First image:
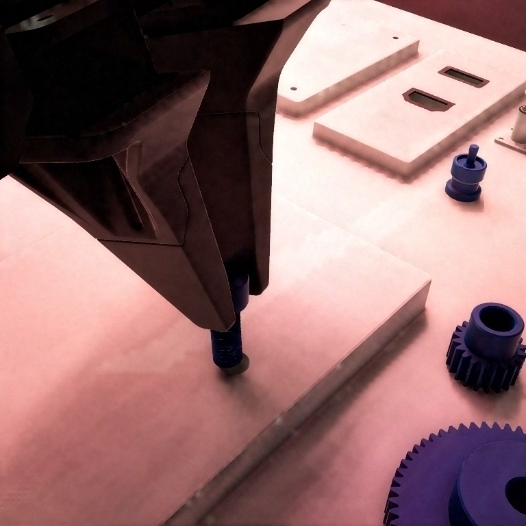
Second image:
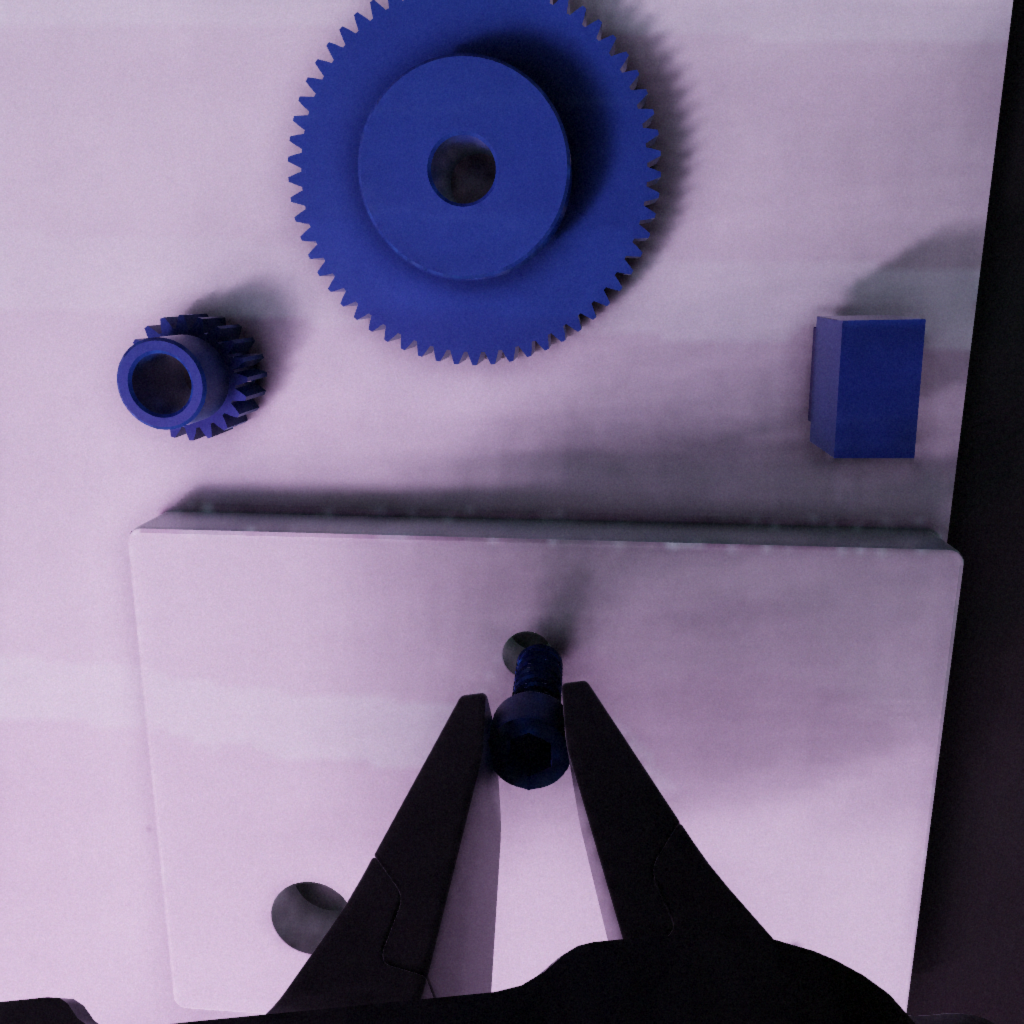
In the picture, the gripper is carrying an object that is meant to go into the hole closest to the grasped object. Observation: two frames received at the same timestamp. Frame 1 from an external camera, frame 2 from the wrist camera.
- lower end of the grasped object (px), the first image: (227, 358)
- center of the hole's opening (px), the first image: (233, 362)
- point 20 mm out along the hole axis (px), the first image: (236, 309)
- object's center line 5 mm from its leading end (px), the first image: (227, 345)
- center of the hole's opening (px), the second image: (527, 655)
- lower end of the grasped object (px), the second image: (539, 663)
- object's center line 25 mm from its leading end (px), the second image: (530, 740)
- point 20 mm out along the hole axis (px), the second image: (519, 703)
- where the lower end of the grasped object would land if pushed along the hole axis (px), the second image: (540, 656)
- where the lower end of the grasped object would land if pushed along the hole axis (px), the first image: (227, 366)
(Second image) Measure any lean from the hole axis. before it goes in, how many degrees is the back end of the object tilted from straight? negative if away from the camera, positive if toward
-5°
